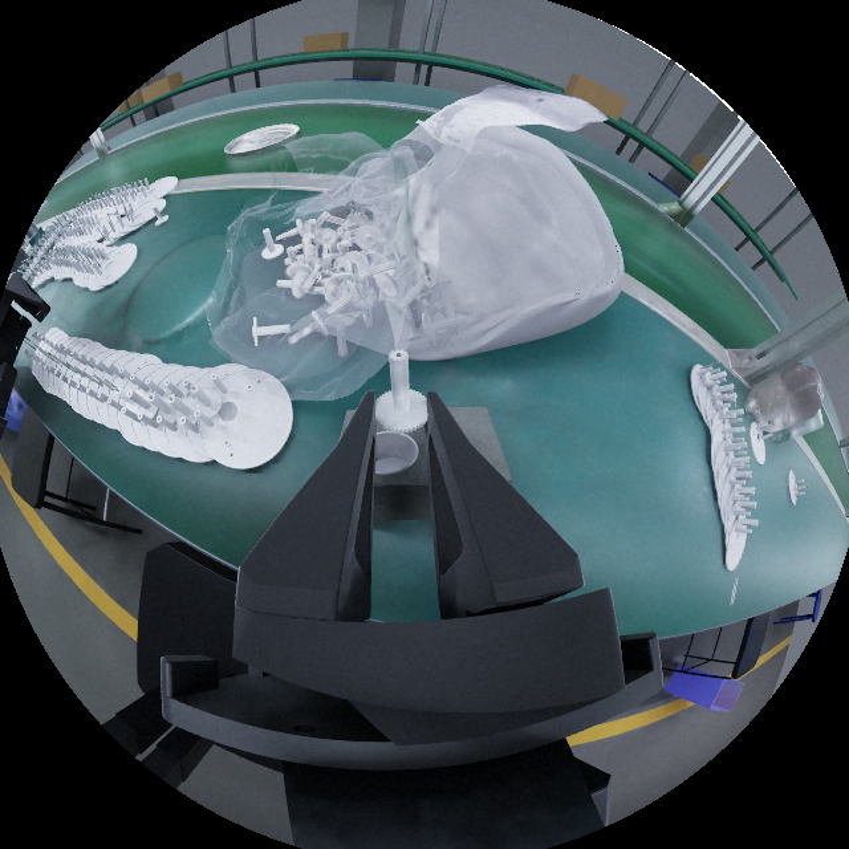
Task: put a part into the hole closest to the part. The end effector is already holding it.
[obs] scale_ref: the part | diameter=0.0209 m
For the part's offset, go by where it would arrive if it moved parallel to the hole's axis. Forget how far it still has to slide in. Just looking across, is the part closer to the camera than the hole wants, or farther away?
closer
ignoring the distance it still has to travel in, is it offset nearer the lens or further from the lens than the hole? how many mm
nearer the lens, 6.0 mm
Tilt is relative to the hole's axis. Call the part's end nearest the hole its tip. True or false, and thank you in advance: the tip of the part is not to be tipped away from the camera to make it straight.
True
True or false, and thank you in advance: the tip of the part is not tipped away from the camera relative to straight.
False
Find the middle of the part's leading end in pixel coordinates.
[401, 413]
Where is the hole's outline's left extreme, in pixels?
[358, 453]
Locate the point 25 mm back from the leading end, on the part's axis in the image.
[398, 360]
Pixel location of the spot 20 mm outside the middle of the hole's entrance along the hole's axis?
[383, 413]
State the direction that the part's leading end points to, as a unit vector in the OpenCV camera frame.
[-0.02, 0.63, 0.78]
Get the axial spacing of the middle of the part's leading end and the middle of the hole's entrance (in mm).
23.8 mm
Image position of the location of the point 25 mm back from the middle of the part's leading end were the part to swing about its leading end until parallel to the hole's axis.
[399, 351]
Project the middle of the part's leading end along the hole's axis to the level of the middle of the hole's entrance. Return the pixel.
[403, 459]
